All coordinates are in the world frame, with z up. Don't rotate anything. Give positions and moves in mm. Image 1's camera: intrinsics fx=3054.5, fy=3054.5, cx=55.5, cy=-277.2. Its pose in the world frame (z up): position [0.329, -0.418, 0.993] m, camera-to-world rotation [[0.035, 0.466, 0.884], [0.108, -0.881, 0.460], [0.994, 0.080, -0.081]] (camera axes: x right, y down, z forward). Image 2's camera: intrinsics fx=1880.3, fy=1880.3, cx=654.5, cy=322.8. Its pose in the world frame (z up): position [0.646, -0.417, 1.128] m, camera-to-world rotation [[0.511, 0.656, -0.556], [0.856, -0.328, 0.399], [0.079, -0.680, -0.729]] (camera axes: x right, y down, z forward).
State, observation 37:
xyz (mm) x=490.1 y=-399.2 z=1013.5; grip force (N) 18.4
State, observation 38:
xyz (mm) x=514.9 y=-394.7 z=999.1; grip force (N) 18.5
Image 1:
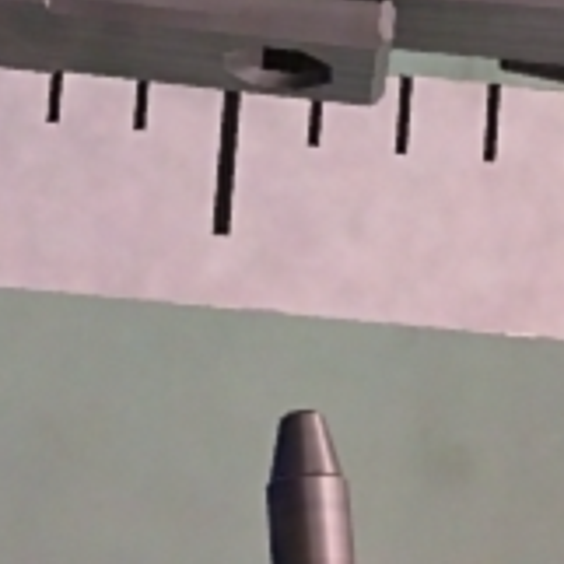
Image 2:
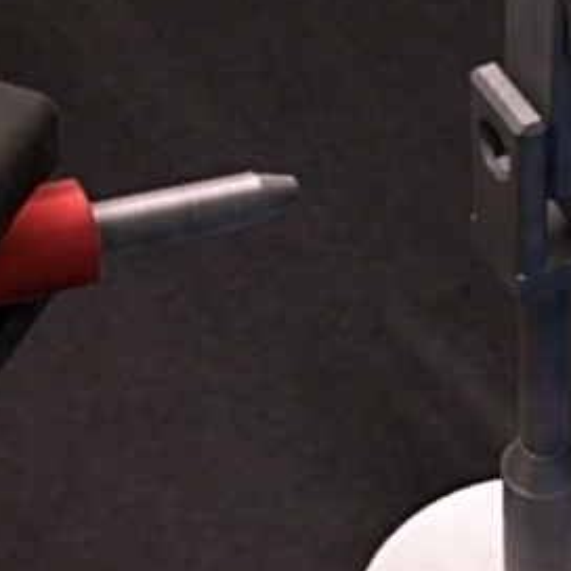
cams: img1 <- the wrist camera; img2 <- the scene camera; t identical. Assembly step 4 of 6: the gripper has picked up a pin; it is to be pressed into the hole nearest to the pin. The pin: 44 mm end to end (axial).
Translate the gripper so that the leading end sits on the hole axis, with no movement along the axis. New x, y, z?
x=515.2 y=-394.6 z=995.4
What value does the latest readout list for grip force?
18.5 N
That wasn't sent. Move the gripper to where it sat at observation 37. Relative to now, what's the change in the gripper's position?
x=-24.8 y=-4.5 z=14.4
